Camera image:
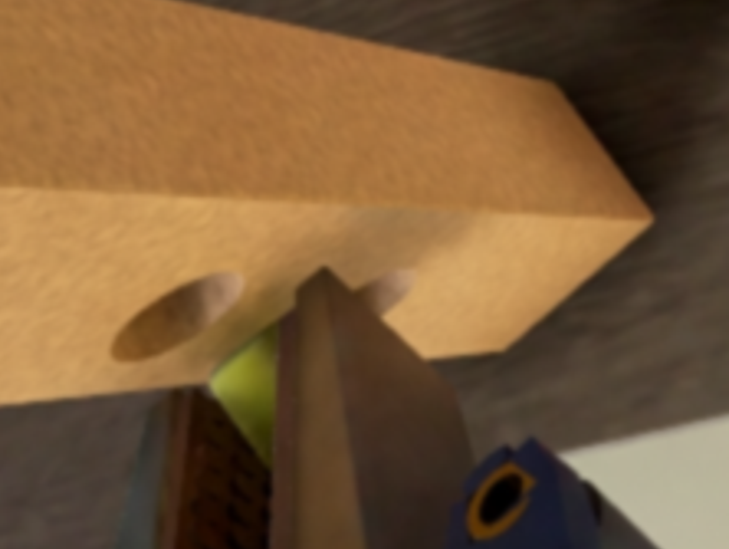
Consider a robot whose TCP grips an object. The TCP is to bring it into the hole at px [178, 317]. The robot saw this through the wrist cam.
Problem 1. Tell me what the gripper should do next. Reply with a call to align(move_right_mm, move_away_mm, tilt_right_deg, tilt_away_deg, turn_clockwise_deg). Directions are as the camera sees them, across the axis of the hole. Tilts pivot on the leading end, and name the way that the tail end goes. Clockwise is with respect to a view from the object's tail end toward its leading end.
align(-5.4, -12.3, -6, -14, 0)
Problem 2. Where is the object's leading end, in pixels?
(251, 341)
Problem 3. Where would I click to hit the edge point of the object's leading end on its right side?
(299, 304)
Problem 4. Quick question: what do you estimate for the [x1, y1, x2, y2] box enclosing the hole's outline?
[110, 271, 243, 362]
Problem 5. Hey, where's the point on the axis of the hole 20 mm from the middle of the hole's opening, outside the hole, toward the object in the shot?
(272, 489)
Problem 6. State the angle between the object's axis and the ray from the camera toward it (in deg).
86°
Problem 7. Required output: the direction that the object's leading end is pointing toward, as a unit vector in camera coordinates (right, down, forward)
[-0.61, -0.76, 0.22]
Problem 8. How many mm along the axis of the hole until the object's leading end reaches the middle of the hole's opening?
2.3 mm
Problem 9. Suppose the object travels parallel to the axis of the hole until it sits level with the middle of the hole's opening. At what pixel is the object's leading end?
(241, 324)
